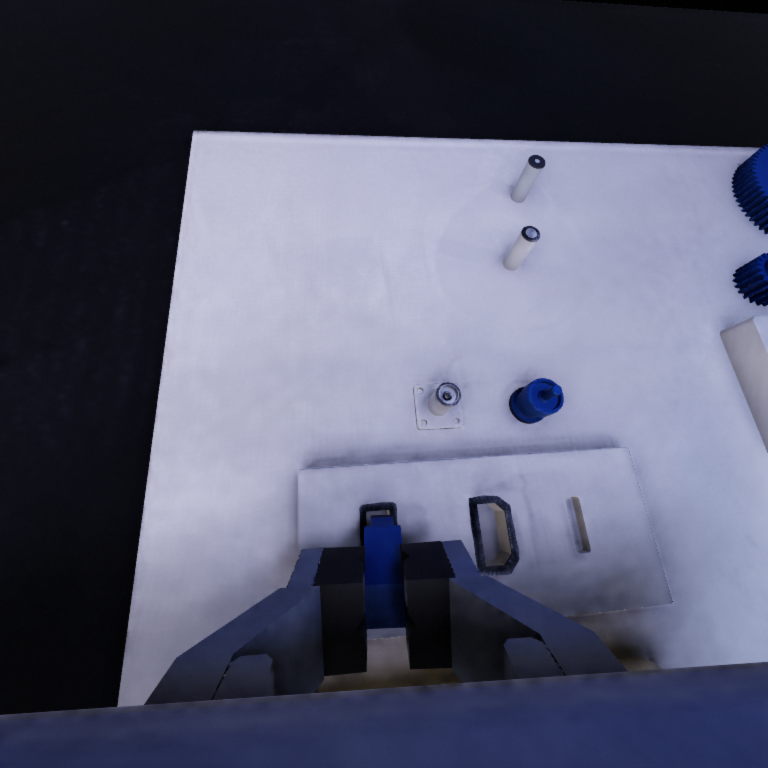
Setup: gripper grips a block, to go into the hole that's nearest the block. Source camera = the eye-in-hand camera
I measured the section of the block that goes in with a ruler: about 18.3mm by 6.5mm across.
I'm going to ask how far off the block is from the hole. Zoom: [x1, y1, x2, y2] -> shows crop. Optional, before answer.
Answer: [270, 460, 450, 640]
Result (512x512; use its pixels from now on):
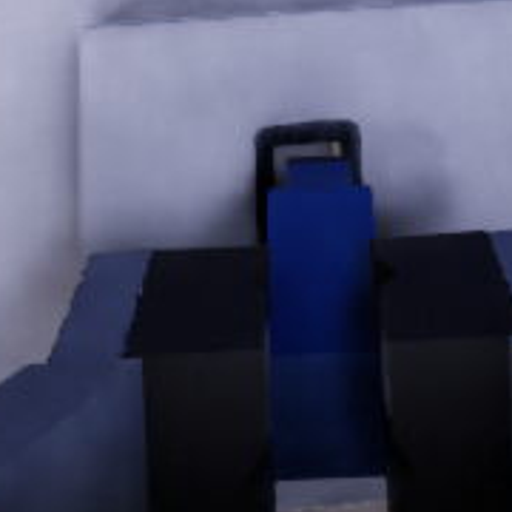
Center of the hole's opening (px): [312, 238]
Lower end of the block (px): [320, 245]
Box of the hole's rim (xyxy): [272, 140, 355, 342]
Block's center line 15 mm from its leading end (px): [323, 329]
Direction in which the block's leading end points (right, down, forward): [-0.02, -0.02, 1.00]

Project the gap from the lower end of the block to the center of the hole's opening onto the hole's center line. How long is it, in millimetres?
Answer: Hard to tell from nearly end-on: about 0 to 9 mm. A look from the side would help.
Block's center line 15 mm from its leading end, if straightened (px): [333, 267]
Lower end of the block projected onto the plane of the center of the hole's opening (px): [315, 236]
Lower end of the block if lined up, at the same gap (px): [317, 247]

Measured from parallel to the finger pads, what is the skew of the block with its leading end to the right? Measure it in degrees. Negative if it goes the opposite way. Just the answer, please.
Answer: 1

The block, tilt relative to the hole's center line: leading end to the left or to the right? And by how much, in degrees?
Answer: 3 degrees right

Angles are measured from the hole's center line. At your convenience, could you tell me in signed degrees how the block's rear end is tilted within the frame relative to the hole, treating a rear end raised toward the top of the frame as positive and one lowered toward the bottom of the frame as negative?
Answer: -19°

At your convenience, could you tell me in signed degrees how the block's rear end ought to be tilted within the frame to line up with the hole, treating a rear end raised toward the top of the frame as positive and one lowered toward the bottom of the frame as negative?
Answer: +19°

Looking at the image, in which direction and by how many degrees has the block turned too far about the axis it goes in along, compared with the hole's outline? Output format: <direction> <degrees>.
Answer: clockwise 2

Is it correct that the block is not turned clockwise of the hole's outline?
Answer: No

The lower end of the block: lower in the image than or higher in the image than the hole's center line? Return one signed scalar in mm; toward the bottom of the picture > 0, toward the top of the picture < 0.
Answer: -0.2

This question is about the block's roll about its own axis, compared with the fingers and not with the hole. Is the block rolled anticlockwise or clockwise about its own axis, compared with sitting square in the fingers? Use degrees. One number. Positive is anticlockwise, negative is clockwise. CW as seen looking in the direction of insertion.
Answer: -1
